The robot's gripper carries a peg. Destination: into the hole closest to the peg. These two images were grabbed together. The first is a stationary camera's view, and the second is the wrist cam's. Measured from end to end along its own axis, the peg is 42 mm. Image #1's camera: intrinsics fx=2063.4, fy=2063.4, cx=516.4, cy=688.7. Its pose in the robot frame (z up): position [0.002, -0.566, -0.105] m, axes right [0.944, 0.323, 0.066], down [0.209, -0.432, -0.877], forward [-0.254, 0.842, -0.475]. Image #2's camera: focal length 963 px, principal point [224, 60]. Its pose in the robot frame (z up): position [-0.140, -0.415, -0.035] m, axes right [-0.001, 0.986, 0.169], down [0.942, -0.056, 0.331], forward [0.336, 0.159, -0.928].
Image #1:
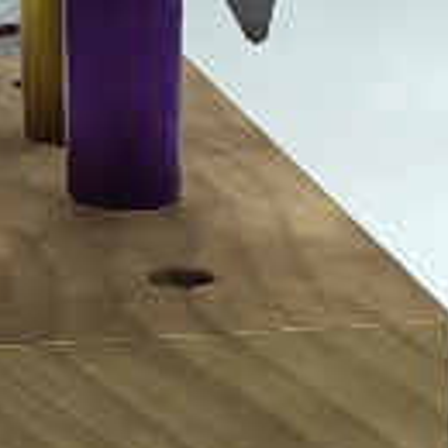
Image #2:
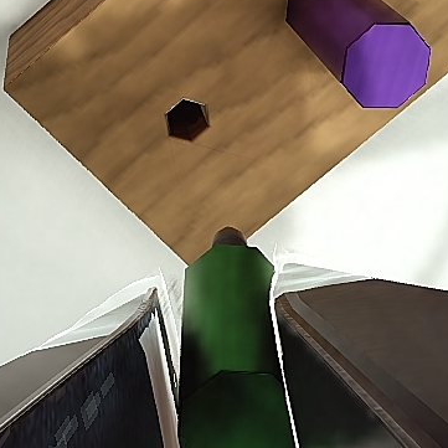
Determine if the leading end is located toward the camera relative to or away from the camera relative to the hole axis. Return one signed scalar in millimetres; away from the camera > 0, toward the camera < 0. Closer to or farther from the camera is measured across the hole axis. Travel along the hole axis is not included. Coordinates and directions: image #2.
+7.0
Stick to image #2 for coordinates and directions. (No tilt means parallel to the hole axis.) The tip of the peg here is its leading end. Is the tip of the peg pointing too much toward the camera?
No
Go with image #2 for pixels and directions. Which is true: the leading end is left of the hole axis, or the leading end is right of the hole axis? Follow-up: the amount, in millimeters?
right, 0.3 mm
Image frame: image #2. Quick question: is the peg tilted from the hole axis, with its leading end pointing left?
no
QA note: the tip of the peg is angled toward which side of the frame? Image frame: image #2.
Right
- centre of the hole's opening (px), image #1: [180, 275]
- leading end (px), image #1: [257, 42]
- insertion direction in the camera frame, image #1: [-0.07, 0.88, 0.48]
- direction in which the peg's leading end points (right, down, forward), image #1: [0.08, 0.82, 0.56]
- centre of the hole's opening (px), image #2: [187, 120]
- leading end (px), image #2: [228, 232]
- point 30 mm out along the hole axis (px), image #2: [221, 219]
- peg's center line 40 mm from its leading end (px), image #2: [240, 414]
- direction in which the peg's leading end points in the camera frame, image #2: [-0.02, -0.23, 0.97]
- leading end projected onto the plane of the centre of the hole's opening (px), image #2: [203, 160]
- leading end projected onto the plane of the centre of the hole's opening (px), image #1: [256, 280]
